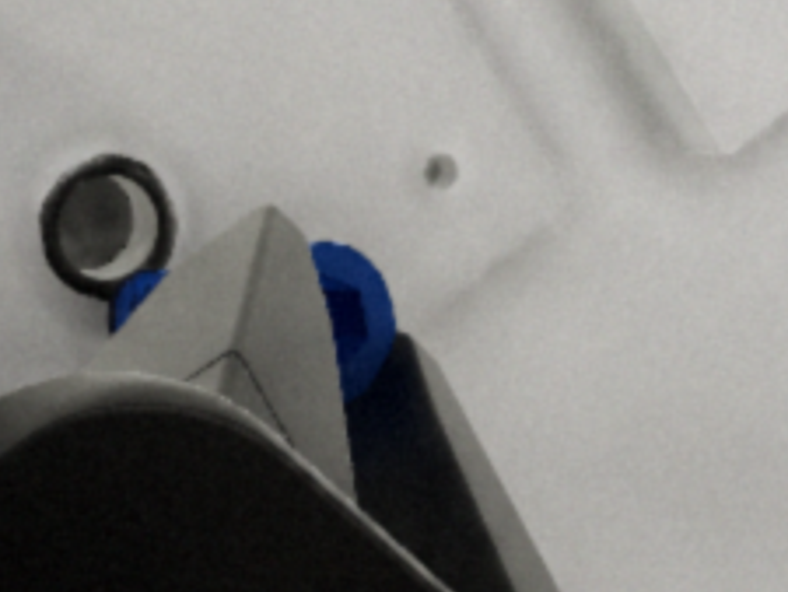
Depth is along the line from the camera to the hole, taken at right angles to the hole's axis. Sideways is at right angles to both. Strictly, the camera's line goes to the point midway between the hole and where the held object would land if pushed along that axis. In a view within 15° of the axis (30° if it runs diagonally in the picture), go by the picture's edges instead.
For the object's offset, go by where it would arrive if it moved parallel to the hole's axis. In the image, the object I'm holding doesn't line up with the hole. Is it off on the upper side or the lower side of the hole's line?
lower
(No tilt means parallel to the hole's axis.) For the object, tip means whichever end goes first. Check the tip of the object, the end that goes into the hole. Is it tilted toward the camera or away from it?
Toward the camera
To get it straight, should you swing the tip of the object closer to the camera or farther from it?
farther
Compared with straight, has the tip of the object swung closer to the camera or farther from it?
closer
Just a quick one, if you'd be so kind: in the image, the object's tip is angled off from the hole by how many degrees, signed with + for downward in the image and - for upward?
+10°
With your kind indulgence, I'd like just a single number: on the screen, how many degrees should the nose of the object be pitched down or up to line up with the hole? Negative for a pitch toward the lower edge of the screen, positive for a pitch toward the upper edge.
+10°
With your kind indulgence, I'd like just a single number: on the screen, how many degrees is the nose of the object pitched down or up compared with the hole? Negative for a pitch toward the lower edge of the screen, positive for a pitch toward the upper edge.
-10°
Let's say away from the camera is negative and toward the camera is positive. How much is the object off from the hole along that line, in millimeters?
-5 mm
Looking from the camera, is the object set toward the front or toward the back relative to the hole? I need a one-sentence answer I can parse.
It is set toward the back.
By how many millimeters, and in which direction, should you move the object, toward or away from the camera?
5 mm toward the camera
